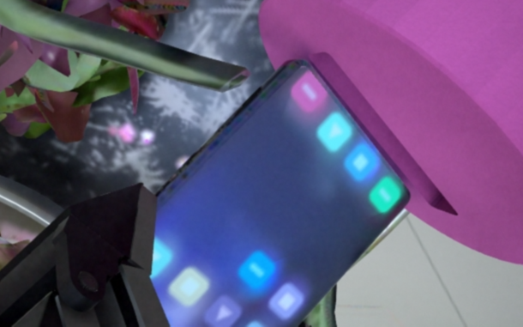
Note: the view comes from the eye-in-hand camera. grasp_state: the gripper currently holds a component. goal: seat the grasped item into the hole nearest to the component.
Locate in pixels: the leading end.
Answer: (356, 128)

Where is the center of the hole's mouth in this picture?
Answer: (384, 137)

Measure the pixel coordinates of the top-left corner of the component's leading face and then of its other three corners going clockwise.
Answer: (291, 56), (306, 55), (415, 195), (397, 188)

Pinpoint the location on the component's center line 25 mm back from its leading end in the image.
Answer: (306, 182)

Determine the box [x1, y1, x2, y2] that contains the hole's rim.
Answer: [306, 51, 460, 217]

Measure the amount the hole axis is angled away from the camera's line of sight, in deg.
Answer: 72

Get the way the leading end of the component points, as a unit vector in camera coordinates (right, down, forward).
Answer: [0.69, -0.71, 0.13]

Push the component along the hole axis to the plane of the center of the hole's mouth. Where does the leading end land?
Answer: (362, 122)

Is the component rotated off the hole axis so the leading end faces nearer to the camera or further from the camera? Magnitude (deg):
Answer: 1° further

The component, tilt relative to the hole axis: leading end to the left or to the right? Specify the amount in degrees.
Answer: 1° left

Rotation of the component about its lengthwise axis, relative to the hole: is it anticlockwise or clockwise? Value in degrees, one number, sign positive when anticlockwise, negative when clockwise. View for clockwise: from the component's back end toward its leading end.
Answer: -5

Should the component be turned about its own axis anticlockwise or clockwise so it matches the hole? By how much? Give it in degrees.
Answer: 5° anticlockwise

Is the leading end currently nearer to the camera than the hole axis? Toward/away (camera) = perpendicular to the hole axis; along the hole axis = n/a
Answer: No

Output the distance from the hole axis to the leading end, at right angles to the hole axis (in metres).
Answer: 0.0099
